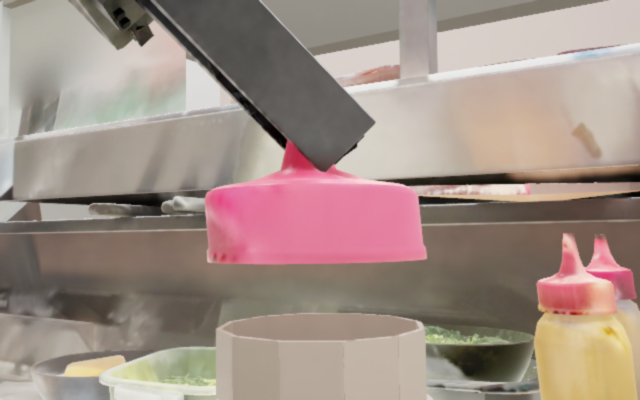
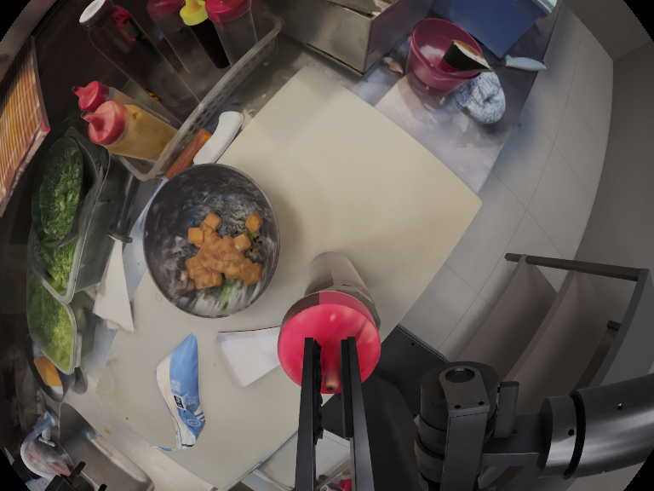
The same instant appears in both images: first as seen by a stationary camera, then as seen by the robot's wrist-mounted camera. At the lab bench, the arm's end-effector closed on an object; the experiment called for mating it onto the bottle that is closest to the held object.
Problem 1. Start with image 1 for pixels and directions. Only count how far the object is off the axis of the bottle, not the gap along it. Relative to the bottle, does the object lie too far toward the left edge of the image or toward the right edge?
It lies too far toward the left edge.
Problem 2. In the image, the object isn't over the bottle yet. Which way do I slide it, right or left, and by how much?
Right, 0.9 mm
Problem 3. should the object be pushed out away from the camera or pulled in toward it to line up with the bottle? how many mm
pulled in toward the camera, 9.9 mm
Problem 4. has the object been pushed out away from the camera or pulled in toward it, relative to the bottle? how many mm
pushed out away from the camera, 9.9 mm
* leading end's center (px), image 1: (317,259)
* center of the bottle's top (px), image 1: (321,324)
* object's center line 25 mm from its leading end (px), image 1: (315,171)
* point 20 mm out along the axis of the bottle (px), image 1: (320,249)
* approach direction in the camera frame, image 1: [0.01, 1.00, -0.06]
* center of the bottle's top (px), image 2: (341,327)
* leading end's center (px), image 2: (328,337)
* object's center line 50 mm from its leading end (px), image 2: (330,378)
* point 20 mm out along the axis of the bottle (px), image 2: (344,338)
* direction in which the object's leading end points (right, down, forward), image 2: [-0.02, -0.05, 1.00]
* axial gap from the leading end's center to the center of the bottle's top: 16.8 mm
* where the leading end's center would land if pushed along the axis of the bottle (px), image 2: (327,328)
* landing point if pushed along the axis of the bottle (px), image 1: (317,320)
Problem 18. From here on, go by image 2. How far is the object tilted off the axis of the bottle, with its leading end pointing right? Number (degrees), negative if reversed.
0
